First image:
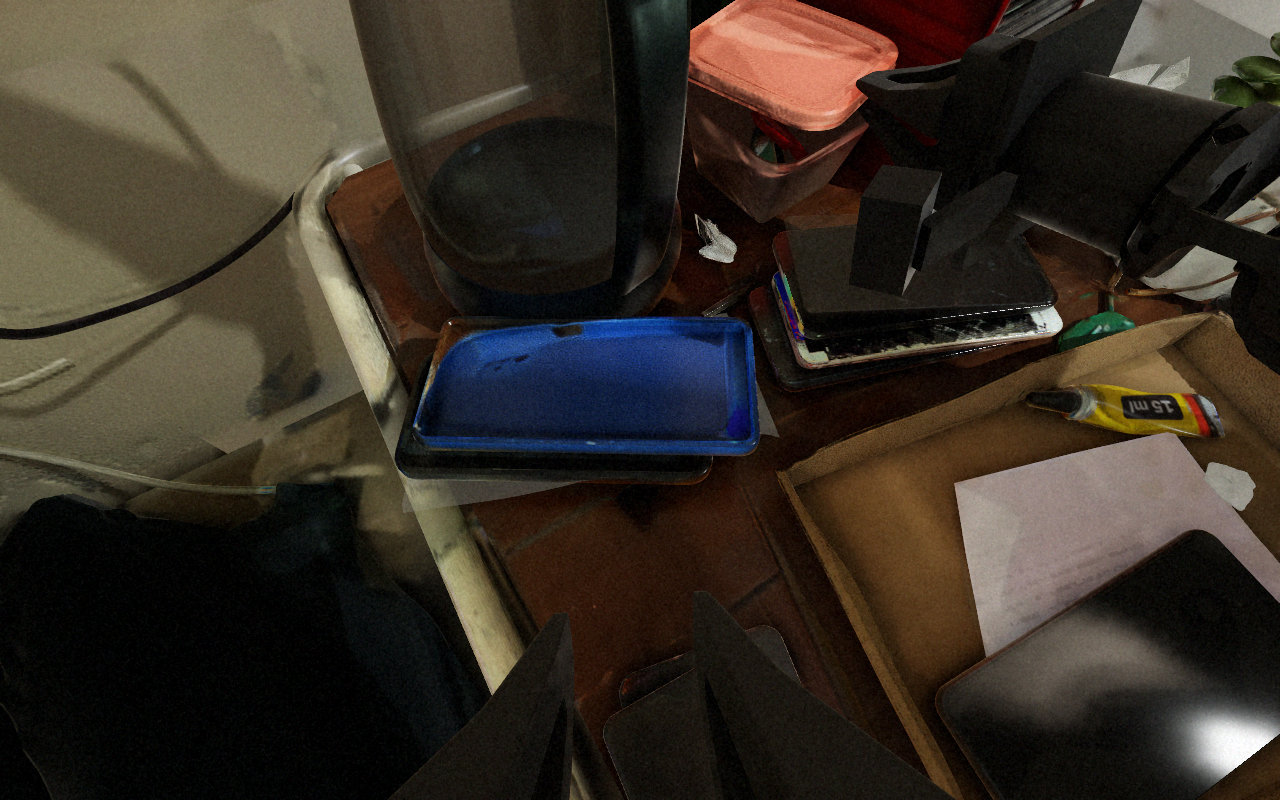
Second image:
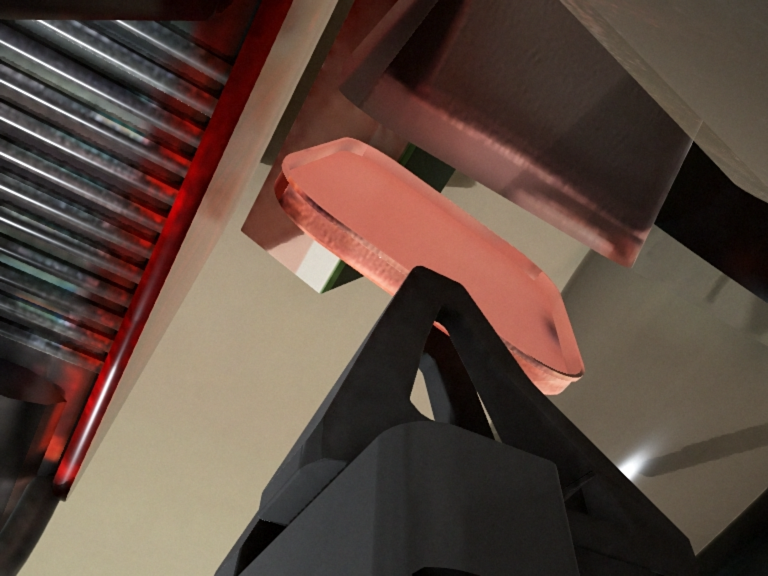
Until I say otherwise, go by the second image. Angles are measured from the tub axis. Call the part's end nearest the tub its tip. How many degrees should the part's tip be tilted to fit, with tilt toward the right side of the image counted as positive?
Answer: -3°
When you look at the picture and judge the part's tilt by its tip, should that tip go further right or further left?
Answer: The tip should go further left.
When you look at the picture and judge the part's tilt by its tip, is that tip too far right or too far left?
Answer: The tip is too far right.
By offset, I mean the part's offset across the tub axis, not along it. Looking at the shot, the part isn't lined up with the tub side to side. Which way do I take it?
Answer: Left
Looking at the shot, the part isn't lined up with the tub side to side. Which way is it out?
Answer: Right
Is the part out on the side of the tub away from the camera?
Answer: No
